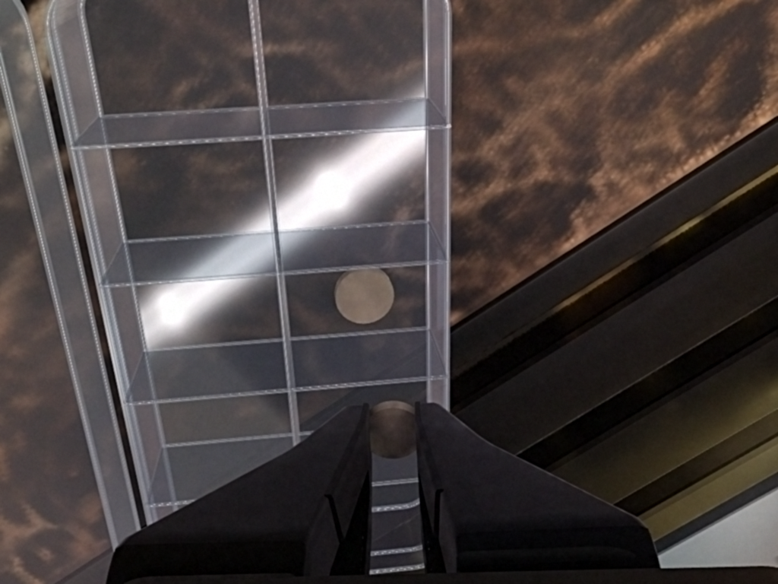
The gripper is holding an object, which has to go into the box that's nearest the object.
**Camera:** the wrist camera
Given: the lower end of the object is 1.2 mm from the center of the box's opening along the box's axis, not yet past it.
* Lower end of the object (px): (392, 422)
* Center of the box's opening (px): (371, 435)
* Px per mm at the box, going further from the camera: 4.0
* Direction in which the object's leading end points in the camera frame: [-0.01, -0.44, 0.90]
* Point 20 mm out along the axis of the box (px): (382, 503)
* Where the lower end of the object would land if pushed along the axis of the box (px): (392, 419)
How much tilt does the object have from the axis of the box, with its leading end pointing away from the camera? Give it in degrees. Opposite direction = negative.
+2
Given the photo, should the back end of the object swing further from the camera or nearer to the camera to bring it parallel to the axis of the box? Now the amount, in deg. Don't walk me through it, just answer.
Further, 2°
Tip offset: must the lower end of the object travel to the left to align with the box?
Yes
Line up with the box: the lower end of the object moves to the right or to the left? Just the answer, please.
Left
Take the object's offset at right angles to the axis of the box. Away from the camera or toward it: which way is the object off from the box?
toward
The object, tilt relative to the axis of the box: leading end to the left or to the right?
Right
